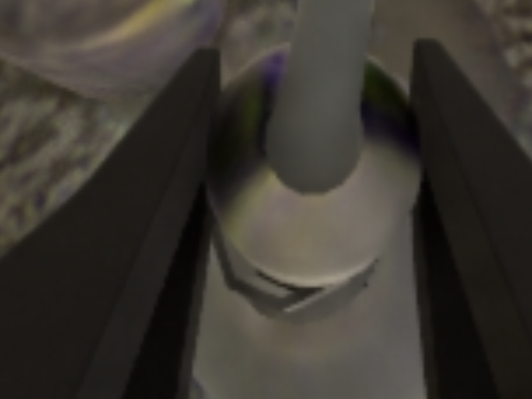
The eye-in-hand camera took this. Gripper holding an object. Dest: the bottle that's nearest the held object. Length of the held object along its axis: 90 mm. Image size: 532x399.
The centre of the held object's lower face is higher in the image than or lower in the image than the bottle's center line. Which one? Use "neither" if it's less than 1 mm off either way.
higher
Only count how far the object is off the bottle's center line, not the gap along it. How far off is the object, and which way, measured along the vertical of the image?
5 mm toward the top
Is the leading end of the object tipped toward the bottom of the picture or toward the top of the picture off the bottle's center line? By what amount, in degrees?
2.8° down
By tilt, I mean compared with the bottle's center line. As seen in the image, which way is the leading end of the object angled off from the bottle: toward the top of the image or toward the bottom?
bottom
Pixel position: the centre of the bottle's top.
(280, 221)
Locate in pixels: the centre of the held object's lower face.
(312, 174)
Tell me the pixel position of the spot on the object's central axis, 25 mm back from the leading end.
(314, 138)
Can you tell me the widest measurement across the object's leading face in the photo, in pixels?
211
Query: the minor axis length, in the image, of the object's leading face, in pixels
191
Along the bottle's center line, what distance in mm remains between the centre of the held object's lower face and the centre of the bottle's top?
Unclear when looking along the axis: about 0 to 13 mm. A look from the side would help.
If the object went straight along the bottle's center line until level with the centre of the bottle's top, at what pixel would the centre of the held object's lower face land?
(317, 178)
